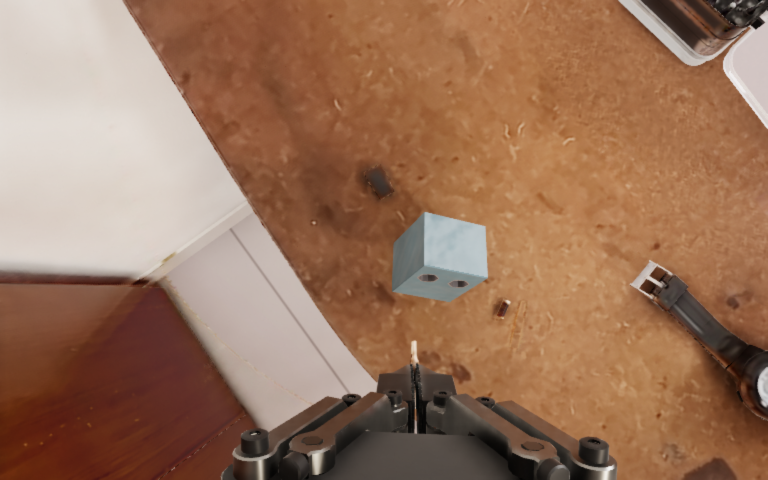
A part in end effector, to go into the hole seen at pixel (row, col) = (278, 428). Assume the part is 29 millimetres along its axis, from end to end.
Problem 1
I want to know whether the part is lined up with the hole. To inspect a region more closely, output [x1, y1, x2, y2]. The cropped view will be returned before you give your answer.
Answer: [340, 250, 520, 430]
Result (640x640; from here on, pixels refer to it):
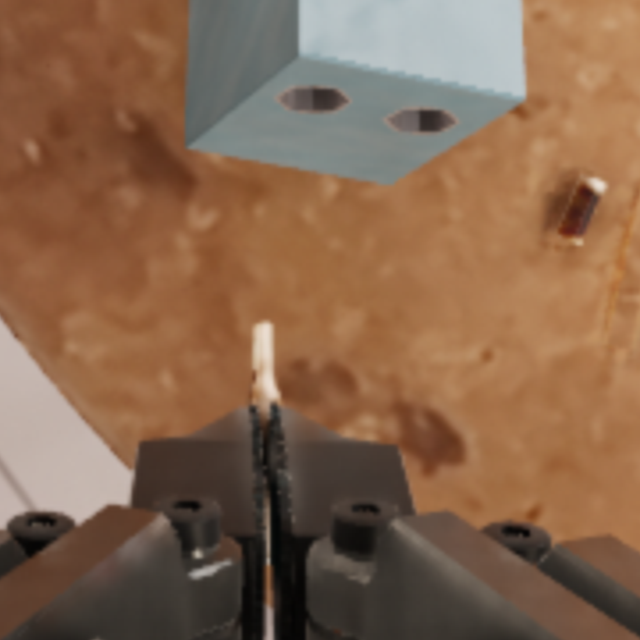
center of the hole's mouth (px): [313, 99]
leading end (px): [263, 324]
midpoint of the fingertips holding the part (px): [262, 423]
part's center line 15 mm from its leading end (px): [263, 445]
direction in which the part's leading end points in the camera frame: [0.03, -0.91, 0.42]
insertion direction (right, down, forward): [0.04, -0.90, 0.44]
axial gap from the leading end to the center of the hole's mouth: 30 mm
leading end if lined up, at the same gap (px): [311, 321]
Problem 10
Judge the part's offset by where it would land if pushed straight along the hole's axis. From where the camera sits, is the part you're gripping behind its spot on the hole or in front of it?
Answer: Behind
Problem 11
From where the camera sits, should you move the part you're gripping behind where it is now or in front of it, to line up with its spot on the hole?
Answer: In front
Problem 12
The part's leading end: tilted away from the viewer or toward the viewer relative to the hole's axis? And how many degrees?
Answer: toward, 2°
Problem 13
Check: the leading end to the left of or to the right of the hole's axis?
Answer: left
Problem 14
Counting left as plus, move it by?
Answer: -6 mm
